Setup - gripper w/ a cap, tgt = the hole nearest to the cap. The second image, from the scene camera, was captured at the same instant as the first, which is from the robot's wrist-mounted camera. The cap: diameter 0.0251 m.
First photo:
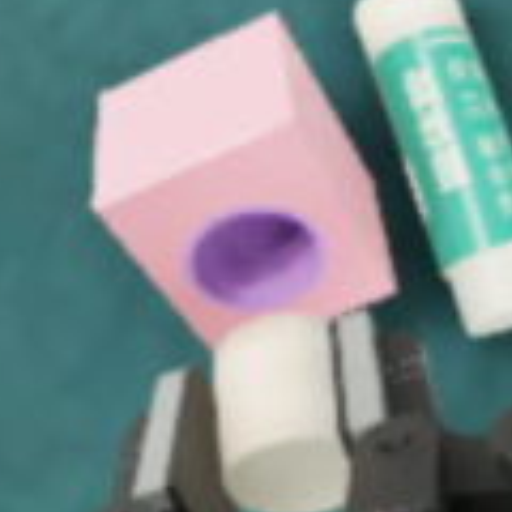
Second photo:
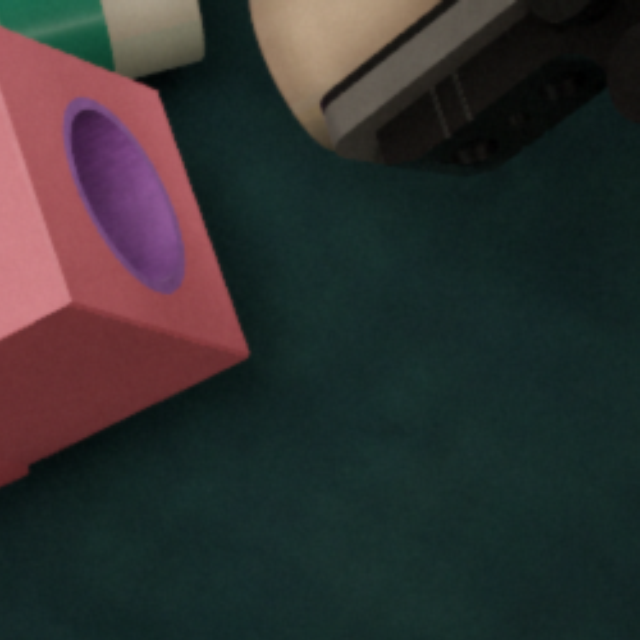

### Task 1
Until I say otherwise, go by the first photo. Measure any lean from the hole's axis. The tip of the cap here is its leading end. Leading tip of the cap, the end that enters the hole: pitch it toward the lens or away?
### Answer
Away

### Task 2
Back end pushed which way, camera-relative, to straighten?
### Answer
Toward the camera.

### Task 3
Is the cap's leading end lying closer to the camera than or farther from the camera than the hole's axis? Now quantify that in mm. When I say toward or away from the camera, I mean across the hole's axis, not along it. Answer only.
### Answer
3.7 mm closer

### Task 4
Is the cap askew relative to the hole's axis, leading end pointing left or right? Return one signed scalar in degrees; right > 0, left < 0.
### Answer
0
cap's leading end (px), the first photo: (283, 359)
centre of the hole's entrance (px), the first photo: (255, 260)
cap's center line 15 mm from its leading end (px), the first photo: (292, 426)
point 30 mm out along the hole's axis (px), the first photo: (268, 373)
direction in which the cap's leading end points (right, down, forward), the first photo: [-0.13, -0.78, 0.61]
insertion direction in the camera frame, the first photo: [-0.13, -0.76, 0.64]
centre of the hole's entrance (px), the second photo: (125, 195)
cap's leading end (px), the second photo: (297, 64)
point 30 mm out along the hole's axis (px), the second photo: (312, 97)
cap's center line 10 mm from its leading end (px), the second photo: (363, 32)
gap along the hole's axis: 30.4 mm
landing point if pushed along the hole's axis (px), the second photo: (107, 164)
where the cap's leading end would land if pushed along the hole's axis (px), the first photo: (269, 245)
